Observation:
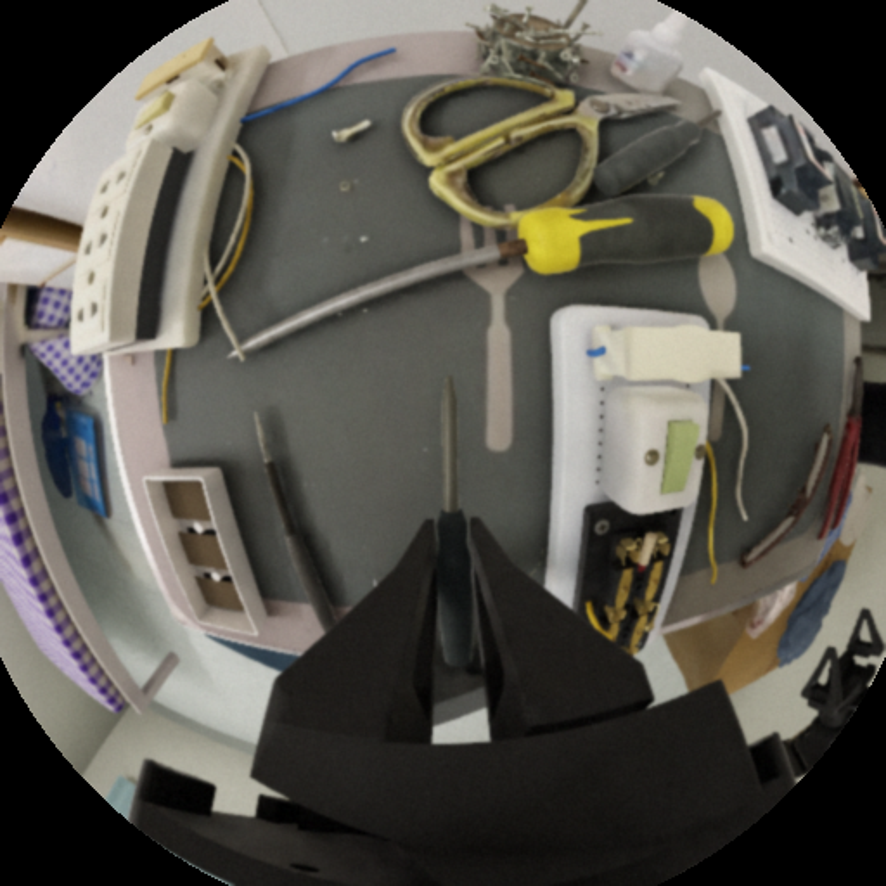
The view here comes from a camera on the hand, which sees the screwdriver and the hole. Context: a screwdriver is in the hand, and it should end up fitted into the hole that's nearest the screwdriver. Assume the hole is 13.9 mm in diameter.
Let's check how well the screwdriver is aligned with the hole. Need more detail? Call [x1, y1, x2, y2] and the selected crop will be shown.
[370, 550, 550, 730]
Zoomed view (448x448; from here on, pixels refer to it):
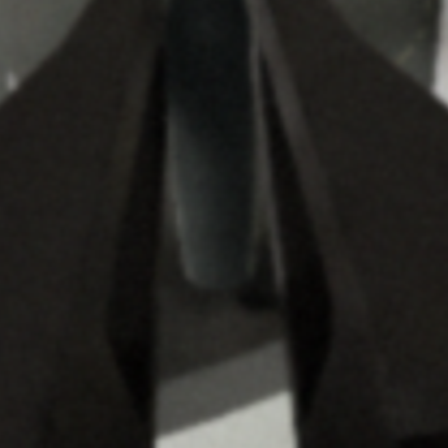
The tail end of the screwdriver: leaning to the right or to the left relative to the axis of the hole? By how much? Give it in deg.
Left, 0.3 degrees
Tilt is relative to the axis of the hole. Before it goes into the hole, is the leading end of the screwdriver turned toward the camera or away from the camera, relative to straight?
toward
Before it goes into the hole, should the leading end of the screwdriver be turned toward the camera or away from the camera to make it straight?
away
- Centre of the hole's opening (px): [263, 277]
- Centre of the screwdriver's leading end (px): [219, 276]
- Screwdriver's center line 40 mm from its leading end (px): [212, 65]
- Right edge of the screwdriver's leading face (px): [250, 276]
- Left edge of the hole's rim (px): [219, 278]
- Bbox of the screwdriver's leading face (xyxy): [188, 257, 250, 296]
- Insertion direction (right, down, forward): [0.05, 0.97, 0.25]
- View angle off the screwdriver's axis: 47.4 degrees
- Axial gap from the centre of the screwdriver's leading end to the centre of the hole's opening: 1 mm
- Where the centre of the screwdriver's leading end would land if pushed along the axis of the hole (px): [219, 279]
